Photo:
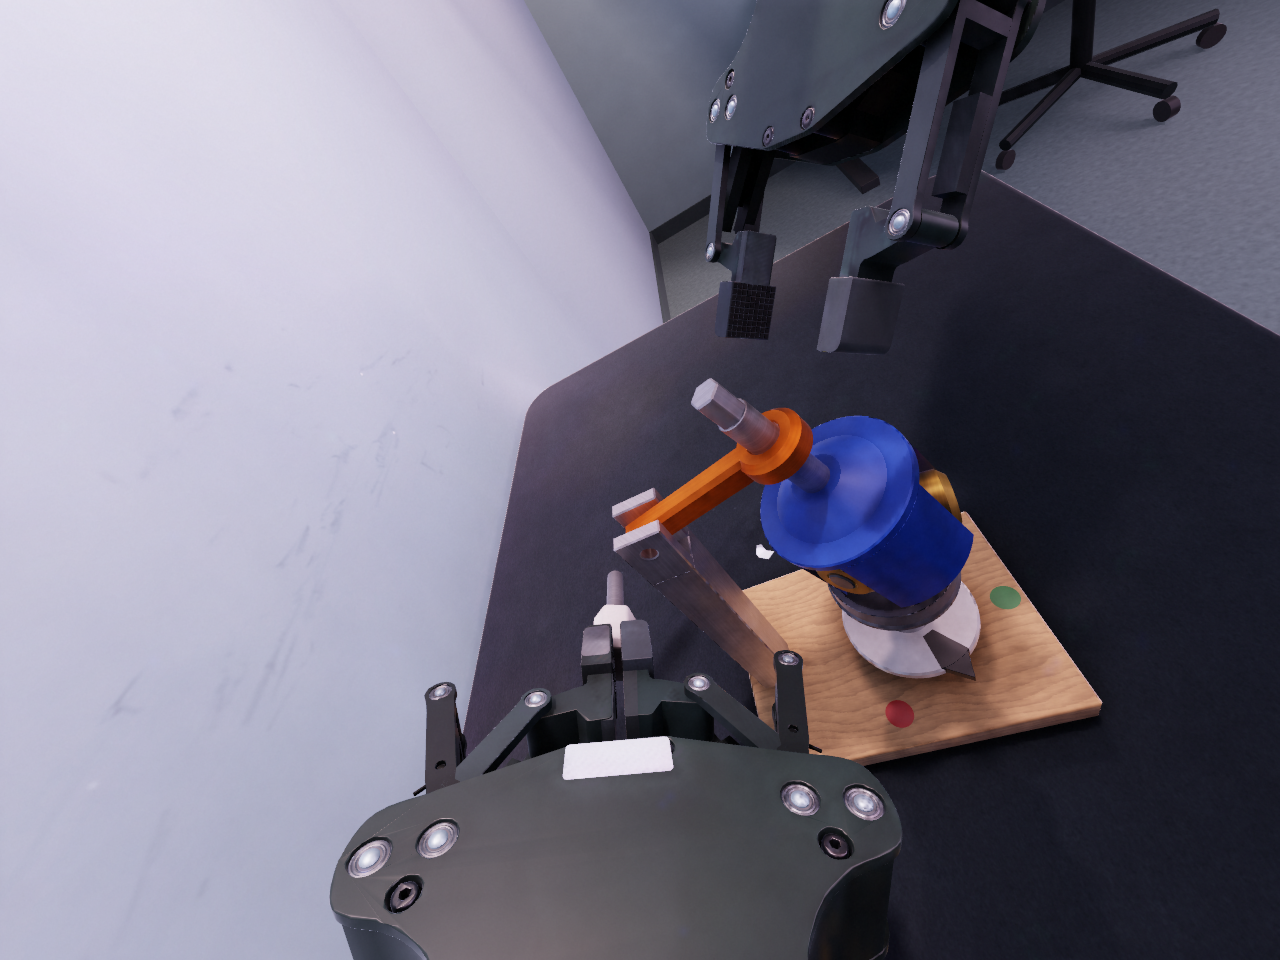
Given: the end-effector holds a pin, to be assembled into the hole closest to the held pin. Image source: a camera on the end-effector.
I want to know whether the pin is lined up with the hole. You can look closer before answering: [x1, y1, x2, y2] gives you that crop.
[540, 530, 670, 660]
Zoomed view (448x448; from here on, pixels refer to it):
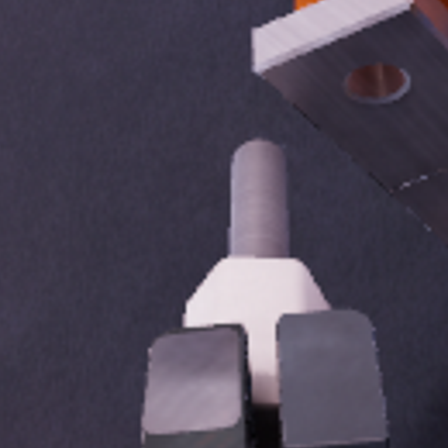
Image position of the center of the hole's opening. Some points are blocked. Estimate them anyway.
(376, 82)
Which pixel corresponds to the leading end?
(259, 159)
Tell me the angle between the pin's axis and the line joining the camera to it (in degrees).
31
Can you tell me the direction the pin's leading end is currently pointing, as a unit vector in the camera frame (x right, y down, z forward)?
[-0.04, -0.34, 0.94]
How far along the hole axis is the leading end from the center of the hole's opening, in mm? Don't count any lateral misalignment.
3.0 mm
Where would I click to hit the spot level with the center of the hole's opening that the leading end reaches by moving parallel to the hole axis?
(258, 136)
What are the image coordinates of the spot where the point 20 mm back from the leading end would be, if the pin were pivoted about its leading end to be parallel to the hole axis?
(264, 321)
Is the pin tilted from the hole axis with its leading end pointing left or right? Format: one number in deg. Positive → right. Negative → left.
0
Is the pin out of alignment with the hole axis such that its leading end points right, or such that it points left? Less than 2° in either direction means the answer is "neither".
neither
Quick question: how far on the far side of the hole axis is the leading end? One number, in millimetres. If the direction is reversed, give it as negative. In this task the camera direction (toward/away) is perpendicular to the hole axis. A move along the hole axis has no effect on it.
+8.8
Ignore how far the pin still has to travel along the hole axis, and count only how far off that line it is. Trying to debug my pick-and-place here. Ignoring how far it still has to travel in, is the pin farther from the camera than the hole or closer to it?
Farther
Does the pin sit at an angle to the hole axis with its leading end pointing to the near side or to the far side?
Far side
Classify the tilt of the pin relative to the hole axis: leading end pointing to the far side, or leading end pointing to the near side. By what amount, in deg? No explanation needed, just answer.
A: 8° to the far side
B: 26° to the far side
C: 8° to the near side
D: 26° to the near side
B
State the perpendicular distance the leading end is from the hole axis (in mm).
16.1
